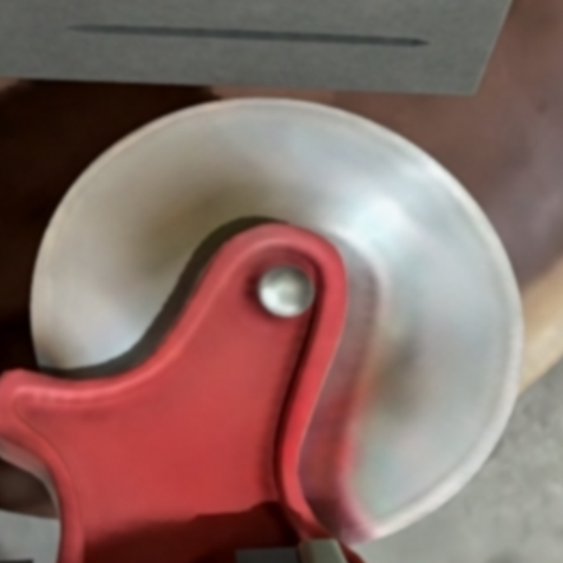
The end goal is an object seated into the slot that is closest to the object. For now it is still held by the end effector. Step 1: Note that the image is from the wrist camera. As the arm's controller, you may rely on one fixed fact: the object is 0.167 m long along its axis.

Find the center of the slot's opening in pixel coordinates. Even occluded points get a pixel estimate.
(250, 35)

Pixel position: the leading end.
(270, 98)

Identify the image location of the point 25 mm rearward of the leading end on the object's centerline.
(277, 237)

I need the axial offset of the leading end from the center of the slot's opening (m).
0.013 m

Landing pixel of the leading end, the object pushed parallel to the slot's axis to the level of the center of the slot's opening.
(267, 33)

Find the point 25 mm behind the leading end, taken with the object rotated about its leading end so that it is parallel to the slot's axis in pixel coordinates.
(276, 237)

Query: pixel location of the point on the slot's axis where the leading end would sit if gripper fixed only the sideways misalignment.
(252, 100)

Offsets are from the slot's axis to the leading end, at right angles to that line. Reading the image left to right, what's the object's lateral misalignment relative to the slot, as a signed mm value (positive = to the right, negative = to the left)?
+3 mm

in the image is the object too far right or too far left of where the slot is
too far right

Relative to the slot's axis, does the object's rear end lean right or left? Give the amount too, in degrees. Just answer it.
0°
